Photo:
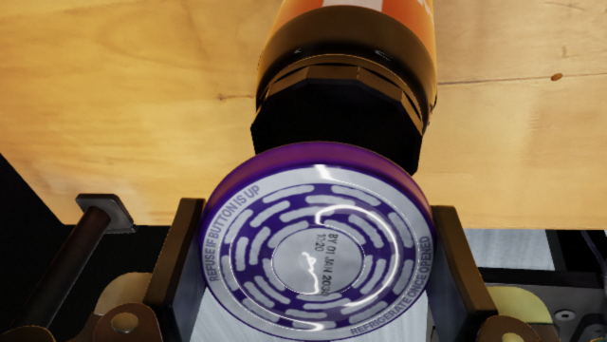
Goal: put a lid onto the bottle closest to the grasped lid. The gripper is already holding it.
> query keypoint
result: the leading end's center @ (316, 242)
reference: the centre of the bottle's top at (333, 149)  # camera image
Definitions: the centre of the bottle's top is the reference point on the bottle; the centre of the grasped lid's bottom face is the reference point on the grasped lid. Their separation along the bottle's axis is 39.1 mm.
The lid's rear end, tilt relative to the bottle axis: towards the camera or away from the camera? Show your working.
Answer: Leading end at (316, 242)
10 mm back along its center line: (317, 267)
If it were straight, that would be at (311, 272)
The difference has a component of 5.0 px towards the camera
At about 1.99 px/mm, that's 5.0 / 1.99 = 2.5 mm
Its rear end leans asin(2.5 / 10) = 14° that way, so its leading end points away from the camera
Answer: towards
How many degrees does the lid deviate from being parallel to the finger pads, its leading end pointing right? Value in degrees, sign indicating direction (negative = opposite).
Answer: -1
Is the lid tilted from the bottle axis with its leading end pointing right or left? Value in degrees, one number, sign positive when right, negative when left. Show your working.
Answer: Leading end at (316, 242)
10 mm back along its center line: (317, 267)
If it were straight, that would be at (311, 272)
The difference has a component of 5.3 px right
At about 3.69 px/mm, that's 5.3 / 3.69 = 1.4 mm
Its rear end leans asin(1.4 / 10) = 8° that way, so its leading end points left
Answer: -8
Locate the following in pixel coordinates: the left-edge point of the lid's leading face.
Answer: (200, 231)
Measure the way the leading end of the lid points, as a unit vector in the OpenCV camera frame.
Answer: [0.00, -0.53, 0.85]
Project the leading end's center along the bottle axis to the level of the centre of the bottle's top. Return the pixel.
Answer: (333, 150)
